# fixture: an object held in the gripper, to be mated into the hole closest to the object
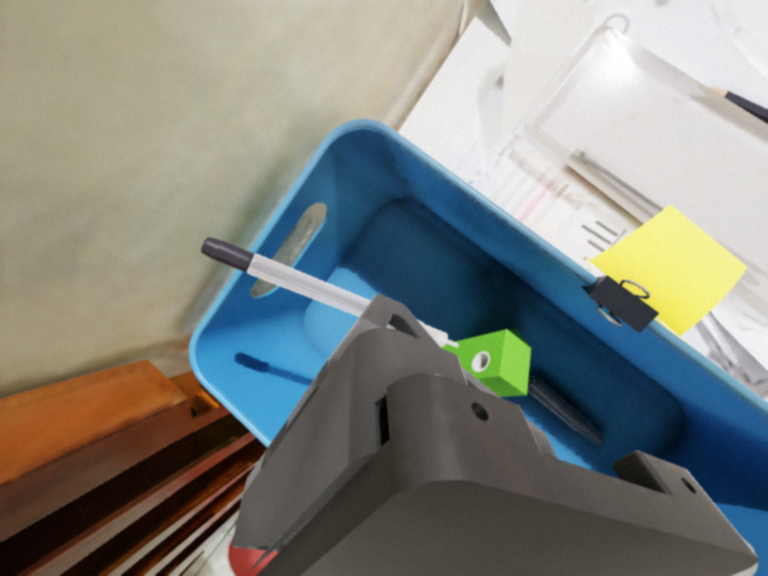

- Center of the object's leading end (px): (458, 345)
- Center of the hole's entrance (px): (480, 361)
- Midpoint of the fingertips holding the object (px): (383, 309)
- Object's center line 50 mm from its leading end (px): (365, 308)
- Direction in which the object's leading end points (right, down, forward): [0.86, 0.37, 0.35]
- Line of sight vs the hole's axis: 50 deg
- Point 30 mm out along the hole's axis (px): (438, 331)
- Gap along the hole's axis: 18.2 mm
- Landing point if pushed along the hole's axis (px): (483, 363)
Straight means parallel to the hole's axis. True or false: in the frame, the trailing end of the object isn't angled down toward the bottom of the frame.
False
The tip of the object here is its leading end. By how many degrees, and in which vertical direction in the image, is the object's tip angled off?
11° up
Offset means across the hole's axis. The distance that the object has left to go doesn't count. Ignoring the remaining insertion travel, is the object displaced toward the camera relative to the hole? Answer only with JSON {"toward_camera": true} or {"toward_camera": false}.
{"toward_camera": true}
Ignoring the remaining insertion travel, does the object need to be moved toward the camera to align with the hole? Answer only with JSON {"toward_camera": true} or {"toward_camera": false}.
{"toward_camera": false}
